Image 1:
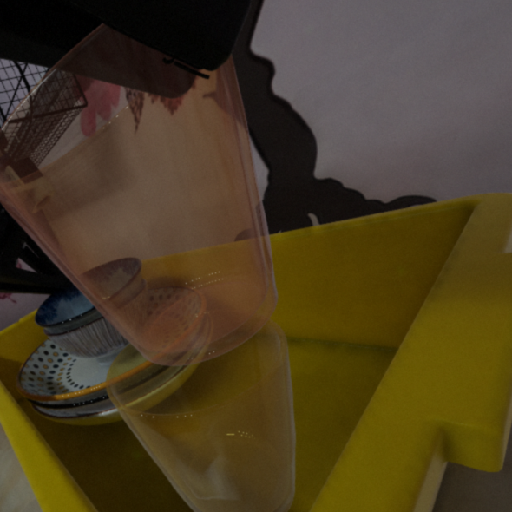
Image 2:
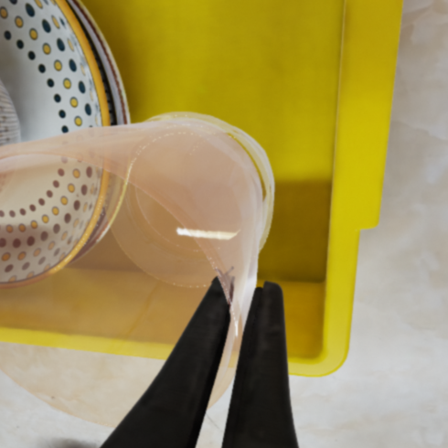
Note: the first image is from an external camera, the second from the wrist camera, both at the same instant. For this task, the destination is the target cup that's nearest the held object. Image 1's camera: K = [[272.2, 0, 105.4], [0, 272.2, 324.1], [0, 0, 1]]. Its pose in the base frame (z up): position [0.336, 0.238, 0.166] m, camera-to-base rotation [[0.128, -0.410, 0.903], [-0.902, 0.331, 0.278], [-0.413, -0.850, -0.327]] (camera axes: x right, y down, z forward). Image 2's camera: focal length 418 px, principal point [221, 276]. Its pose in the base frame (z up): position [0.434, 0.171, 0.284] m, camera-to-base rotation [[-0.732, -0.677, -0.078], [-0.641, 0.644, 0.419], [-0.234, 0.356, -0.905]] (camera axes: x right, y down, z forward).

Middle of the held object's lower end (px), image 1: [200, 318]
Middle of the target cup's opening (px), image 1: [184, 352]
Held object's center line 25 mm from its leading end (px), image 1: [175, 272]
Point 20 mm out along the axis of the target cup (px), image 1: [170, 316]
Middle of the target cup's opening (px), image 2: [184, 206]
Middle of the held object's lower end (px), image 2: [192, 195]
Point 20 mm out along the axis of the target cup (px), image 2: [169, 216]
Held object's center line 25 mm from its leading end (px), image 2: [171, 217]
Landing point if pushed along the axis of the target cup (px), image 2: [201, 189]
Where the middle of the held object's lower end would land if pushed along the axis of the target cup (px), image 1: [210, 345]
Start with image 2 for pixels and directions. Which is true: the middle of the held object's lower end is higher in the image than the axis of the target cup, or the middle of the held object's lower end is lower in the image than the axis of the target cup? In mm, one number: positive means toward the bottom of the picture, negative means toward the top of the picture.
-8.4
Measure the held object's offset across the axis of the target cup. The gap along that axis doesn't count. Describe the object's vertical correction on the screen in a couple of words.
Move it down
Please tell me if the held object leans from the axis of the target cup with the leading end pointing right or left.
Right
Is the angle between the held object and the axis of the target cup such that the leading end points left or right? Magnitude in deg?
2° right
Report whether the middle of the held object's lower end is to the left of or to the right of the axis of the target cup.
Right
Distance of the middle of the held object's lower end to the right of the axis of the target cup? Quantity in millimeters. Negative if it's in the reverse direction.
+9.0
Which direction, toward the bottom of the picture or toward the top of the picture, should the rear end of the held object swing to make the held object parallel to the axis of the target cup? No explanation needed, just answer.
Up
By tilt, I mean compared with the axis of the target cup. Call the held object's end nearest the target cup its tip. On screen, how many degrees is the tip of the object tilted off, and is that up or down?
9°, up
